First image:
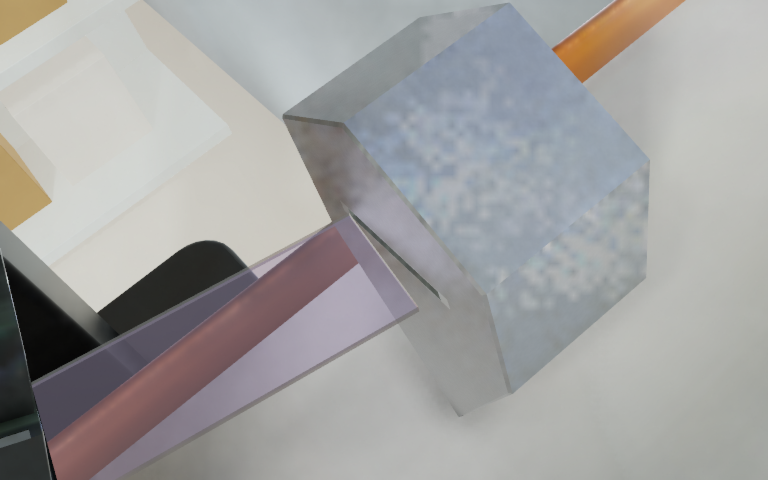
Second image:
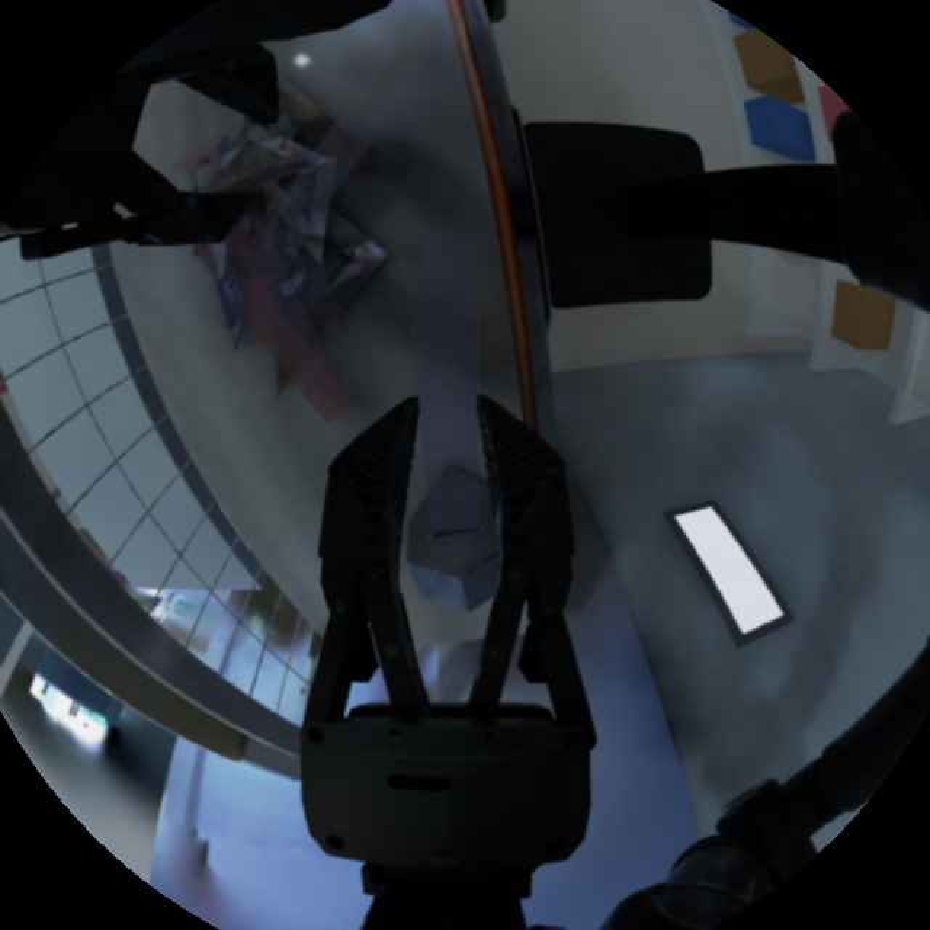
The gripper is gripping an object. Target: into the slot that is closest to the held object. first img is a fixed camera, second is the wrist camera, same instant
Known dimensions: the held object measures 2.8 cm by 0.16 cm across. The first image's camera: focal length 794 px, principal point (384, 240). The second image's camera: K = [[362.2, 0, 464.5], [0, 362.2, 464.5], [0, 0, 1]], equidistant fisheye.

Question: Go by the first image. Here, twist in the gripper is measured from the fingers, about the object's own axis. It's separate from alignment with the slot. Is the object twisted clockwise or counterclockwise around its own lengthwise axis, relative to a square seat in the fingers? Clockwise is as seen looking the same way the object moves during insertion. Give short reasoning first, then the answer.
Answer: Across its leading end, its midline runs from (349, 215) to (418, 309)
Square in the fingers, that would run from (349, 213) to (419, 311)
So it's rolled about 3° counterclockwise
Final answer: Counterclockwise

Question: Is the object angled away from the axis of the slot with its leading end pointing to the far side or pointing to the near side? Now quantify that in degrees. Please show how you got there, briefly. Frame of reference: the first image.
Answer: If it were straight, the object would be seen about 79° from end-on
It's seen about 80° from end-on
Its back end leans 80 - 79 = 1° to the far side, so its leading end points to the near side
Final answer: 1 deg to the near side
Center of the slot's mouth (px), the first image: (391, 251)
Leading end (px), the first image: (382, 259)
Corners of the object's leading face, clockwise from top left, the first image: (348, 212), (418, 306), (419, 311), (350, 217)
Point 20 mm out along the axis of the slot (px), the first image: (311, 314)
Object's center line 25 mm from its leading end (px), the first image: (268, 322)
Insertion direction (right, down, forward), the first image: [0.77, -0.60, 0.21]
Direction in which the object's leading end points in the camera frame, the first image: [0.86, -0.47, 0.19]
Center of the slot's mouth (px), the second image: (455, 532)
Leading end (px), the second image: (454, 529)
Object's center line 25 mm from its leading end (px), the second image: (452, 500)
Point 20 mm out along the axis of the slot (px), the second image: (449, 508)
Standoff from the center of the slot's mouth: 2.6 mm
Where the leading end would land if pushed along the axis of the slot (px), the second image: (455, 532)
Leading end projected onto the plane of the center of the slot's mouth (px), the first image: (392, 251)
